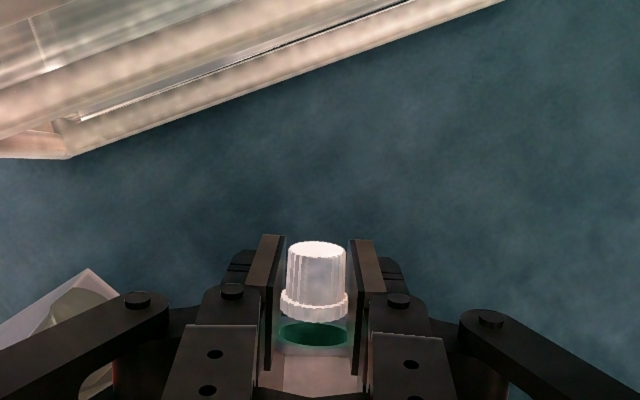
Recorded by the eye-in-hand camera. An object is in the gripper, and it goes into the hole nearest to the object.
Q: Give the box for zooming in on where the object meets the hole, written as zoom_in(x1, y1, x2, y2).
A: zoom_in(210, 220, 390, 400)
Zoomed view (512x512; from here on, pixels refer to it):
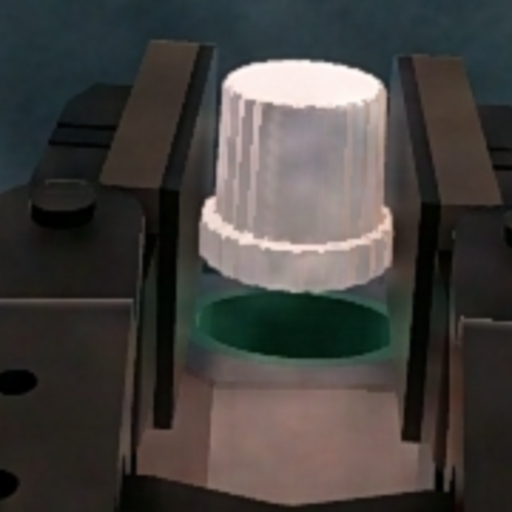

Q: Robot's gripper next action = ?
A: Swing the object's rear end 8 deg away from the camera, pivoting on its leading end. Move the object 1 mm right and 5 mm away from the camera. Then push it straight in.

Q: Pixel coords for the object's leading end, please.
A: (296, 252)

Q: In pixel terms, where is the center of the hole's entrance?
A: (297, 323)

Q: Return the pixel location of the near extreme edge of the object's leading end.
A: (293, 295)

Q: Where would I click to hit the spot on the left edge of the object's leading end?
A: (197, 246)

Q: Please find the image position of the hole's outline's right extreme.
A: (398, 330)

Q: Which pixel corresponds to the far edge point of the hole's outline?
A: (298, 293)

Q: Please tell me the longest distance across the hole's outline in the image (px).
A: 203

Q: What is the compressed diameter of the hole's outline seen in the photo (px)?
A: 66

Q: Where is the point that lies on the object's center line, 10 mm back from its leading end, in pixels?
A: (301, 155)

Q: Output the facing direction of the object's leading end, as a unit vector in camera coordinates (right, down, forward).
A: [-0.05, 0.98, 0.20]

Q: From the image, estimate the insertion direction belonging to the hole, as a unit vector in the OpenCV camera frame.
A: [-0.07, 1.00, 0.07]

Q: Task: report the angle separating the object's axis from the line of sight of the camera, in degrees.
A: 67

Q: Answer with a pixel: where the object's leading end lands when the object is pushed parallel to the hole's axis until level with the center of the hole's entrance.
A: (290, 340)

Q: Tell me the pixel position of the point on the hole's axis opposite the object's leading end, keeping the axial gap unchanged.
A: (302, 238)

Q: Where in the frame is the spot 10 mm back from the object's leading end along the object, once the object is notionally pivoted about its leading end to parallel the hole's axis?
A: (302, 152)
